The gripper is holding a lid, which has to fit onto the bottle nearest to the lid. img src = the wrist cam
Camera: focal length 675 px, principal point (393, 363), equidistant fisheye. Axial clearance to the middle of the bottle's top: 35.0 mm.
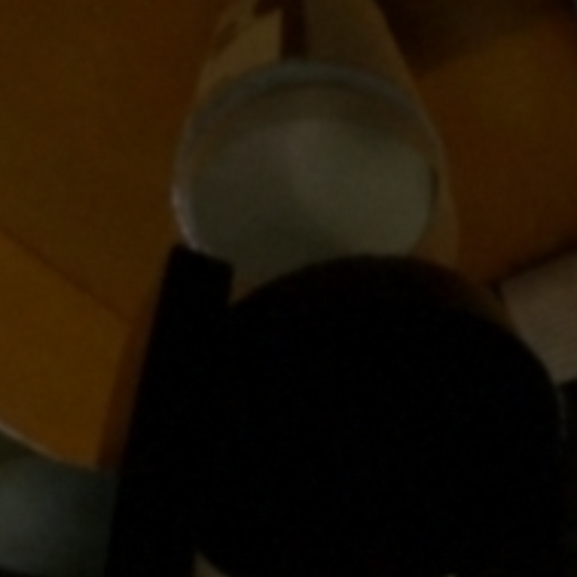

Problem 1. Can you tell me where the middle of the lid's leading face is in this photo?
(356, 419)
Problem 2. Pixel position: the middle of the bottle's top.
(311, 200)
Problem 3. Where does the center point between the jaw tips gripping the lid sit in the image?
(360, 356)
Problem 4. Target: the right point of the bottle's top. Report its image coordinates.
(449, 188)
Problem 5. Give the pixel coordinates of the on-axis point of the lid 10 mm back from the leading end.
(375, 474)
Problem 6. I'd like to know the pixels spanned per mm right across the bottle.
6.6
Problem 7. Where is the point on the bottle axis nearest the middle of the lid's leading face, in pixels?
(325, 362)
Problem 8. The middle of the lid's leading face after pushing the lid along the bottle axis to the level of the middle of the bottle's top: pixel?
(335, 253)
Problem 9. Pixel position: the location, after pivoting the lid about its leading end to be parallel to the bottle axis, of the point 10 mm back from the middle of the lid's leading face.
(365, 485)
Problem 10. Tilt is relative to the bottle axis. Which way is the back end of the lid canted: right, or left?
It's canted right.
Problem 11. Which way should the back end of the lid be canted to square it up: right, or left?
It should be canted left.
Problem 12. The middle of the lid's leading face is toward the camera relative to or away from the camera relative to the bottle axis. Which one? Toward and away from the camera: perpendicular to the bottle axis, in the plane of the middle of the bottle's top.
away
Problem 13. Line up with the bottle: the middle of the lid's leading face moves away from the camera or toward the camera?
toward
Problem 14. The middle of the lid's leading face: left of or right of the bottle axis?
right
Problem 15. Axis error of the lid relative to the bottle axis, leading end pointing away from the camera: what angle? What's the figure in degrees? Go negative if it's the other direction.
9
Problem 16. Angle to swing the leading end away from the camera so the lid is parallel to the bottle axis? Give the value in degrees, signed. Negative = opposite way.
-9
